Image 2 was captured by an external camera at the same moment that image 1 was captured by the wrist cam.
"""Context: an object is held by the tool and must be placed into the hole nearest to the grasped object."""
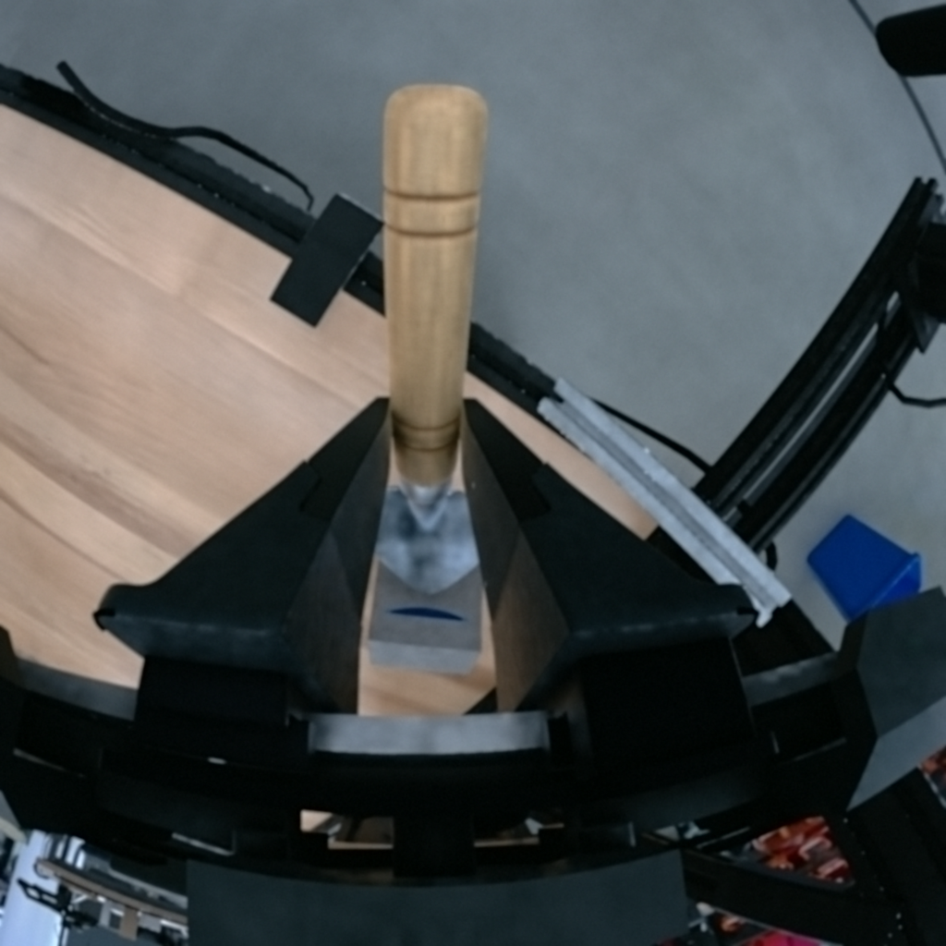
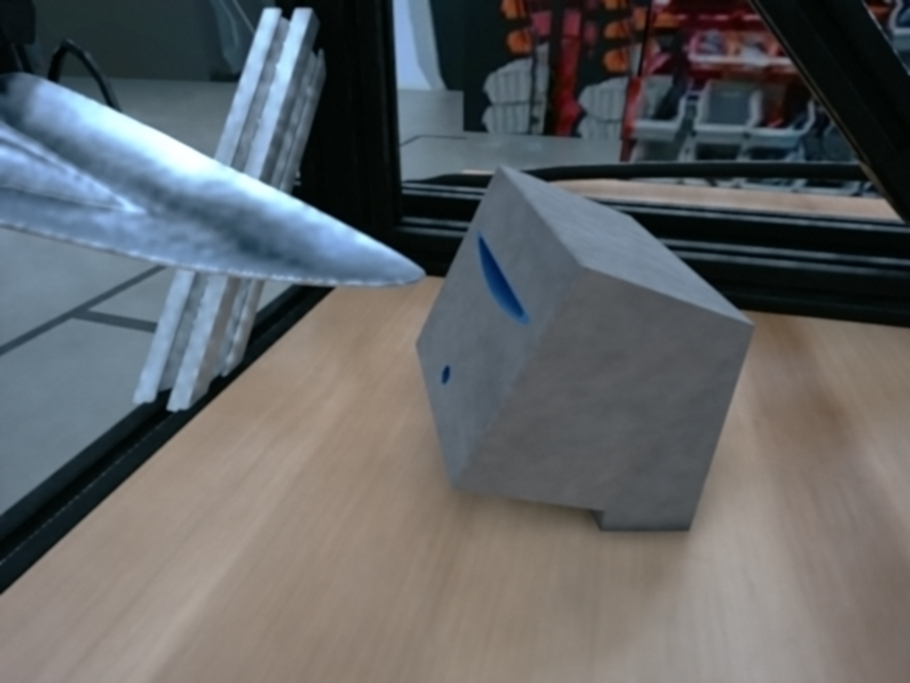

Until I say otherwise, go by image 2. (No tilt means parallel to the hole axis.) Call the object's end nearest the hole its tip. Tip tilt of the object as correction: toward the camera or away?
As correction, the tip should be tilted 4.8° toward the camera.

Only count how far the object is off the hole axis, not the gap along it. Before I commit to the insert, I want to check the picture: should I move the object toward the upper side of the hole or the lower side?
Move it toward the upper side in the picture.

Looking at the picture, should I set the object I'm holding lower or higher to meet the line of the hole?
higher

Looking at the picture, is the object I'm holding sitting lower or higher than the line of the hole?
lower

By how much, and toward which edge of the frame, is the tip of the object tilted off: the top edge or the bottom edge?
2.1° toward the top edge
